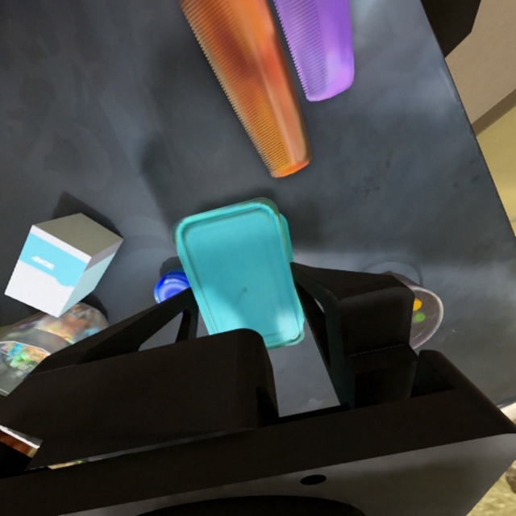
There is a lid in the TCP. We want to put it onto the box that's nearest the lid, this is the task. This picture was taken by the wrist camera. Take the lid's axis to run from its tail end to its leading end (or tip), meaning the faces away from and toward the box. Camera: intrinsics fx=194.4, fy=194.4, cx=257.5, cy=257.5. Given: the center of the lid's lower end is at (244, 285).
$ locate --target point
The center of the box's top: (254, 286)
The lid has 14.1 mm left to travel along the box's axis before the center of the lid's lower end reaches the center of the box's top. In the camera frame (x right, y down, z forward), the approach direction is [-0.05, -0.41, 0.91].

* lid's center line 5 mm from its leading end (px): (243, 288)
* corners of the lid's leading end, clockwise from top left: (168, 221), (274, 193), (305, 336), (220, 355)
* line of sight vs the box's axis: 33°
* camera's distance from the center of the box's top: 15.6 cm
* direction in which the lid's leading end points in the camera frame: [-0.02, -0.29, 0.96]
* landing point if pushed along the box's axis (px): (244, 275)
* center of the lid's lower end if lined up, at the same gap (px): (255, 296)

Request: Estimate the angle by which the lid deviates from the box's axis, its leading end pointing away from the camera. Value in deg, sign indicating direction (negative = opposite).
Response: +7

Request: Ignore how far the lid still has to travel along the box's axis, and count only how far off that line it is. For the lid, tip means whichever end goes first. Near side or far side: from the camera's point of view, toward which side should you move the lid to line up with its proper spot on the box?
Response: Far side

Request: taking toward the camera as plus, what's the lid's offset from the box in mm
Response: +10.3 mm

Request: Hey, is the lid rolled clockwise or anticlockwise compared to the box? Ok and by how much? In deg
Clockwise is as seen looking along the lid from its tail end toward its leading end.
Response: 1° anticlockwise
